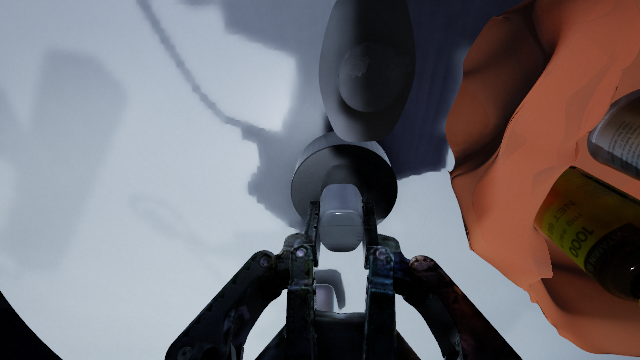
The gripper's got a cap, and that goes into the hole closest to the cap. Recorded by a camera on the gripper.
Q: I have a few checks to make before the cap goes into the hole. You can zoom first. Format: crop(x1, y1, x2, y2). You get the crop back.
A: crop(250, 130, 370, 250)
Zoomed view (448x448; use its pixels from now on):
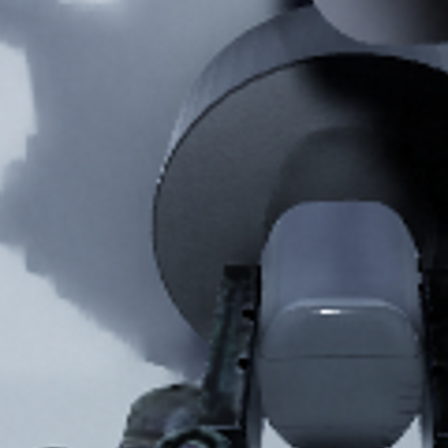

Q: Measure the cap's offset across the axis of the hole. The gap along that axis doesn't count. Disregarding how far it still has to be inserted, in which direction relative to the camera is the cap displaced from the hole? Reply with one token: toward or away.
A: away

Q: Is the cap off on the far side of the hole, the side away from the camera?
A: Yes

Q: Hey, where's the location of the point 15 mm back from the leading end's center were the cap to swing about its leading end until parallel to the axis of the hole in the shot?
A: (341, 337)

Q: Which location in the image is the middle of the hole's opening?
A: (349, 241)

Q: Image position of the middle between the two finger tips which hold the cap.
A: (340, 306)

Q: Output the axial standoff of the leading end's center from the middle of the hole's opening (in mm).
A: 10

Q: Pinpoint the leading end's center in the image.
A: (339, 287)

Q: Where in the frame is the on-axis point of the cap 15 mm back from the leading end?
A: (340, 354)

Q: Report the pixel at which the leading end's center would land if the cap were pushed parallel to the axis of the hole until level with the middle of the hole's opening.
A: (338, 258)

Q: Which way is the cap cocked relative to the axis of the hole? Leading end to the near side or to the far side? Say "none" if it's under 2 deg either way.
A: Near side
